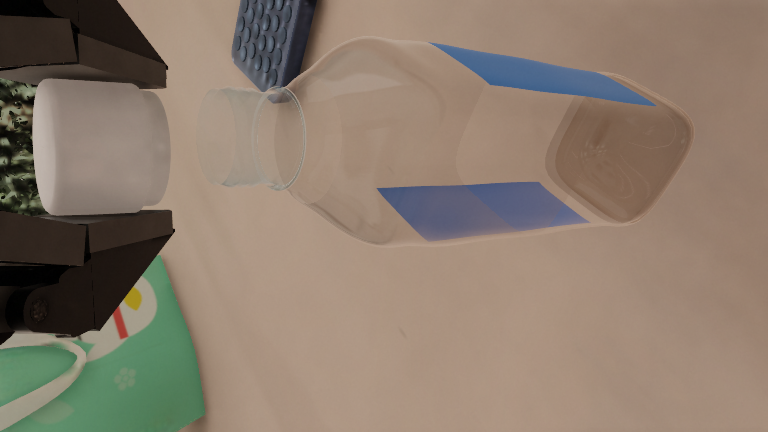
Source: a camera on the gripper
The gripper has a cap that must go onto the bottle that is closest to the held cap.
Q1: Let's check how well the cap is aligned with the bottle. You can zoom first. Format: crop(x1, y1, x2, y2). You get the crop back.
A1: crop(10, 0, 320, 310)
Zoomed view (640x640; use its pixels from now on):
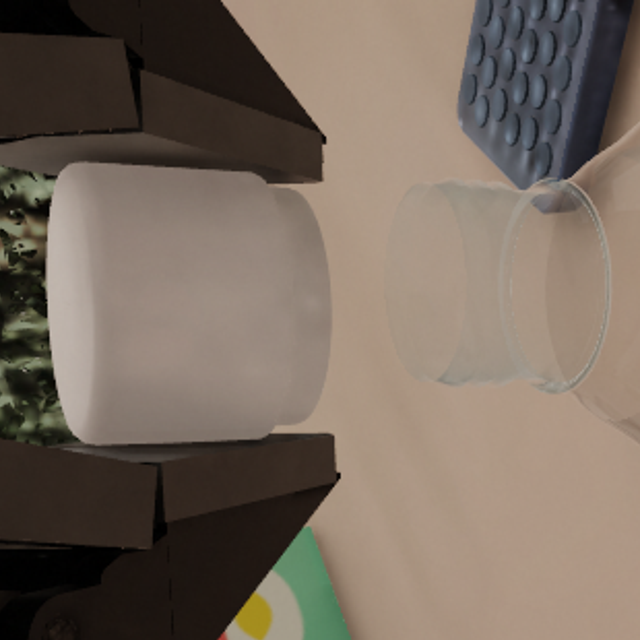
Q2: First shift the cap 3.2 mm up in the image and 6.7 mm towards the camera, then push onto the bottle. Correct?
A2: Yes. It's already straight, so go ahead.
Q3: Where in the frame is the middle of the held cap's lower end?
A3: (292, 307)
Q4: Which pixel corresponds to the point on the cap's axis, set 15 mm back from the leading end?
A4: (160, 305)
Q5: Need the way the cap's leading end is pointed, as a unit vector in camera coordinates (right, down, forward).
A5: [0.78, -0.06, 0.62]
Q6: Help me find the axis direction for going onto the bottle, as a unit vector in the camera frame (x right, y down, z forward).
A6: [0.78, -0.06, 0.63]
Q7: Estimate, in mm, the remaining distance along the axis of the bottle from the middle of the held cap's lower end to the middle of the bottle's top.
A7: 16.2 mm
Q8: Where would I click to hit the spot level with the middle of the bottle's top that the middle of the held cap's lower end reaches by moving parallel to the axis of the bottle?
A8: (417, 308)
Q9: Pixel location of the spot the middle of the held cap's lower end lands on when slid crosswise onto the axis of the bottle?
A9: (310, 281)
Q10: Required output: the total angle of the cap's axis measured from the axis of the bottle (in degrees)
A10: 1
